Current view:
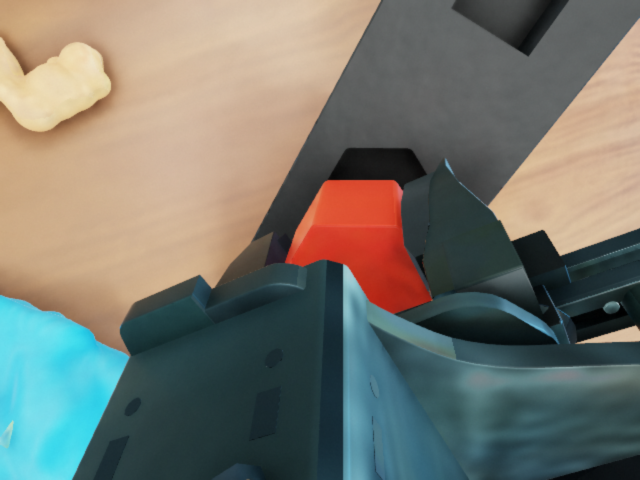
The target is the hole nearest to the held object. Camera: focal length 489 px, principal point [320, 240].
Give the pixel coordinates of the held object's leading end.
[361, 233]
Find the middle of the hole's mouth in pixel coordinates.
[378, 199]
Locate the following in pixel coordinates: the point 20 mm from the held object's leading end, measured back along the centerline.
[358, 272]
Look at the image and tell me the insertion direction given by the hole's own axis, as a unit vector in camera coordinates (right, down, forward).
[0.17, -0.44, 0.88]
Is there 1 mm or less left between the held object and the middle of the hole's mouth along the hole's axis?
No
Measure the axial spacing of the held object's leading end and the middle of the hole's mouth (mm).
17 mm
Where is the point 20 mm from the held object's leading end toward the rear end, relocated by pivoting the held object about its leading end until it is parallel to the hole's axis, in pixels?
[352, 271]
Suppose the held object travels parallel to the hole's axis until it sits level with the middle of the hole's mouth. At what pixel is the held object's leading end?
[367, 207]
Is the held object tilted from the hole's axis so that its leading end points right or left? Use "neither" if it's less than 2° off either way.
Left
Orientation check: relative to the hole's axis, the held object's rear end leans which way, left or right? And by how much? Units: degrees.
Right, 4°
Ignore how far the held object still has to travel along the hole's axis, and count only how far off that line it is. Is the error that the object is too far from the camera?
Yes
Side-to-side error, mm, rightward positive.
-3 mm
